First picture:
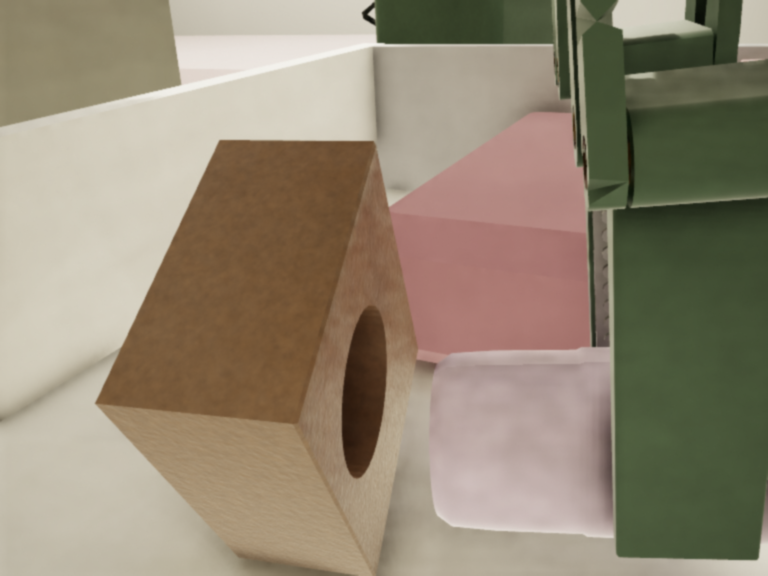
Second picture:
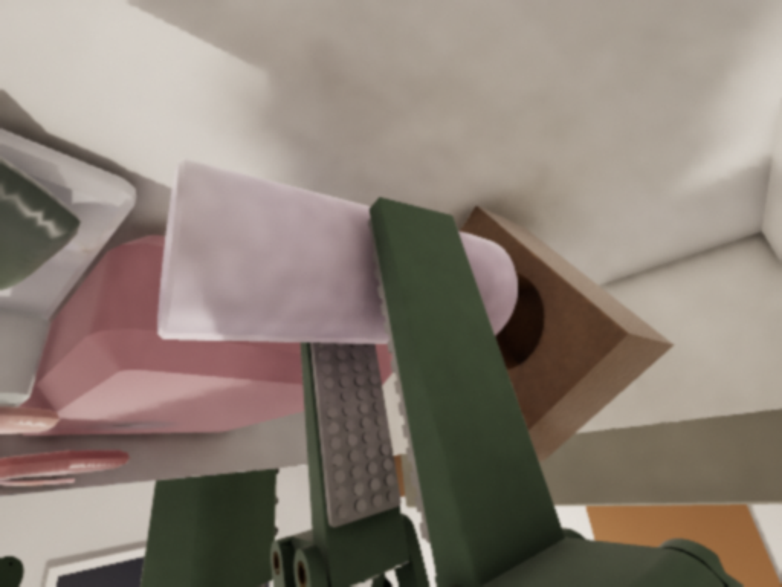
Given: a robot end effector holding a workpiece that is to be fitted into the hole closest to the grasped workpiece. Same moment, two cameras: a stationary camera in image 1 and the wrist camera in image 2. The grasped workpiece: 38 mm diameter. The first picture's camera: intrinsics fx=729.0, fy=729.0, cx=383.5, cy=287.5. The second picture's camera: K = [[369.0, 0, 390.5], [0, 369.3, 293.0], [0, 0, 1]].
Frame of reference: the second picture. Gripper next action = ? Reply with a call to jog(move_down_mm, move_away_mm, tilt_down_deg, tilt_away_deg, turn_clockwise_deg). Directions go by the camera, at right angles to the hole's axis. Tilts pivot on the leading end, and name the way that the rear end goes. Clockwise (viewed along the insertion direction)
jog(8.6, 3.3, -5, -1, 0)

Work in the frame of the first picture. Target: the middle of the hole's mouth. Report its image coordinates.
[366, 390]

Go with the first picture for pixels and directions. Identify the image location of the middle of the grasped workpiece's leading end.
[439, 437]

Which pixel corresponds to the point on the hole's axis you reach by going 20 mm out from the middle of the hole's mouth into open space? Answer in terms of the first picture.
[454, 398]

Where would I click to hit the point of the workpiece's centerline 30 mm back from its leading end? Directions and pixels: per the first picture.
[583, 439]

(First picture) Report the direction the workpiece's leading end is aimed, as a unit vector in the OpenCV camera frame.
[-0.98, 0.03, 0.20]

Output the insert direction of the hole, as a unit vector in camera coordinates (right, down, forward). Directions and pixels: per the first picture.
[-0.97, -0.05, 0.23]

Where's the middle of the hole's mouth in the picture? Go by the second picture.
[498, 319]

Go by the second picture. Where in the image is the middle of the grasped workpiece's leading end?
[479, 291]

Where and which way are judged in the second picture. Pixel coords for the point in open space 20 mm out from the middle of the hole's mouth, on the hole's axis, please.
[463, 312]

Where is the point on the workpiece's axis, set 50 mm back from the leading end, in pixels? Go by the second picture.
[355, 274]

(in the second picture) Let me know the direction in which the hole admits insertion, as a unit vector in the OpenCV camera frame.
[0.80, 0.17, 0.58]

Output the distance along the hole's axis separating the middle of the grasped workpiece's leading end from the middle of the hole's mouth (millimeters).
18 mm

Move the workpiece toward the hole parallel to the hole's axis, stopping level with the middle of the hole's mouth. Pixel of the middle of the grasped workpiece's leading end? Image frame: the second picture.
[510, 299]

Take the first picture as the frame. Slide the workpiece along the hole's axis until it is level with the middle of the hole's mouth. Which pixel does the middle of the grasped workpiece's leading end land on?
[359, 429]
